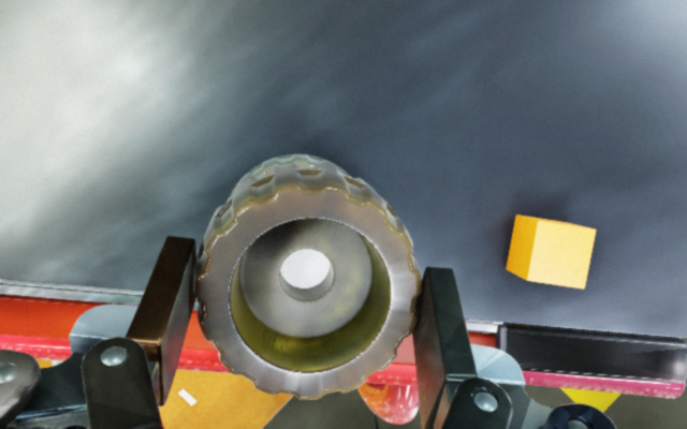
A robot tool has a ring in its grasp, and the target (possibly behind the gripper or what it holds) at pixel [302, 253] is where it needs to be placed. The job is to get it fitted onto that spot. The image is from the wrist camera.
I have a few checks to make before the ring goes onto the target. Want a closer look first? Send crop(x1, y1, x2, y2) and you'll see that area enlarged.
crop(110, 109, 430, 429)
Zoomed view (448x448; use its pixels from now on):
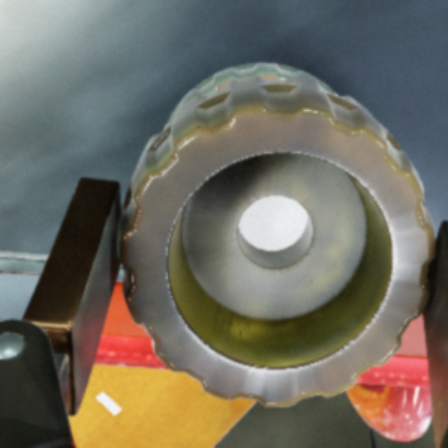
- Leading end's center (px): [272, 215]
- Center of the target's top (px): [268, 202]
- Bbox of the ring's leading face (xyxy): [128, 75, 411, 348]
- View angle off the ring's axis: 16°
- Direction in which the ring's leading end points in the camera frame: [-0.11, -0.19, 0.97]
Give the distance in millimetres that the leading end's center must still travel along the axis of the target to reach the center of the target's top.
Can't tell exactly from nearly end-on: roughly 0 to 9 mm. A look from the side would settle it.
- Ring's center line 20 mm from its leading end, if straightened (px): [277, 235]
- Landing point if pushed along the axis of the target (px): [271, 213]
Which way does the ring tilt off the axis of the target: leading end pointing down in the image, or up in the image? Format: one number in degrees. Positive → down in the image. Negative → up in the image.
-4
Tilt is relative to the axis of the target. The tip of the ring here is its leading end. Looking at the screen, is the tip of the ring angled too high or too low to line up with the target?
Too high
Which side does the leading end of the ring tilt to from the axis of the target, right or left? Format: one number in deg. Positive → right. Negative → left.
0
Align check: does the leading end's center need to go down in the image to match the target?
No
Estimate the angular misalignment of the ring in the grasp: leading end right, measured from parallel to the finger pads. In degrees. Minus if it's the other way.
-3
